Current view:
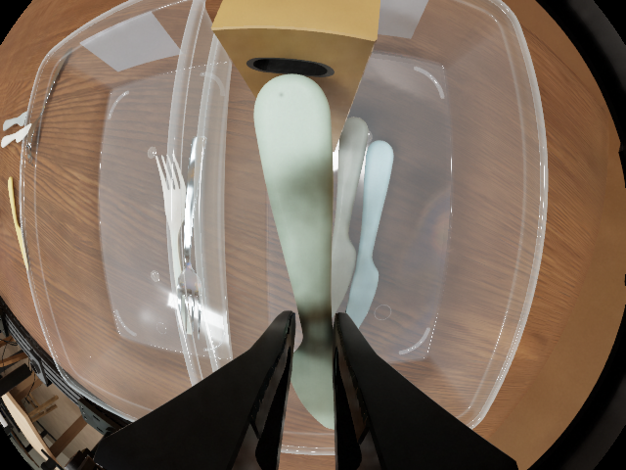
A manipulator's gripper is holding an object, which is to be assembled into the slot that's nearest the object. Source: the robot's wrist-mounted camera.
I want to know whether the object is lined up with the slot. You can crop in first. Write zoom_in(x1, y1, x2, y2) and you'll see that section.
zoom_in(80, 10, 420, 350)
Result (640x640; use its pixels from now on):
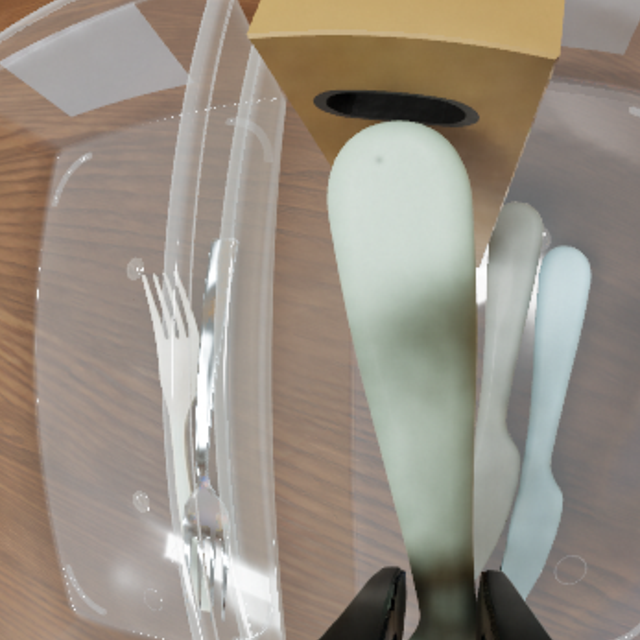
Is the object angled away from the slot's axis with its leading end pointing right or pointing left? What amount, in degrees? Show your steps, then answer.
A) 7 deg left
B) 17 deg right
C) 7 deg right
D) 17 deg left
Leading end at (389, 122)
50 mm back along its center line: (425, 425)
If it were straight, that would be at (334, 438)
The difference has a component of 92.8 px right
At about 6.27 px/mm, that's 92.8 / 6.27 = 14.8 mm
Its back end leans asin(14.8 / 50) = 17° that way, so its leading end points left
=> D
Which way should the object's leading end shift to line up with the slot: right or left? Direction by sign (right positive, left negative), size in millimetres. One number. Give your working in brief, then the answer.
Leading end at (389, 122), slot at (394, 107)
Gap along the axis ≈ 4.1 mm
Pushed straight in, it lands at (393, 101)
Its miss has a component of 2.0 px left
Scale that way ≈ 6.23 px/mm
Offset = 2.0 / 6.23 = 0.3 mm
=> 0.3
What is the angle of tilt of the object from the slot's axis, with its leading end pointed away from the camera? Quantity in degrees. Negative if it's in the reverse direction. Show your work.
If it were straight, the object would be seen about 63° from end-on
It's seen about 72° from end-on
Its back end leans 72 - 63 = 9° away from the camera, so its leading end points toward the camera
=> -9
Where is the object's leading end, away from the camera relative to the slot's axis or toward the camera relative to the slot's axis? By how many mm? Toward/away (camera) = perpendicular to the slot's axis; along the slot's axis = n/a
2.1 mm toward
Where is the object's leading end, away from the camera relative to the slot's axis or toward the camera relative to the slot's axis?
toward
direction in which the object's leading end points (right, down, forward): [-0.11, -0.94, -0.33]
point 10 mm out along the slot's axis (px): (382, 160)
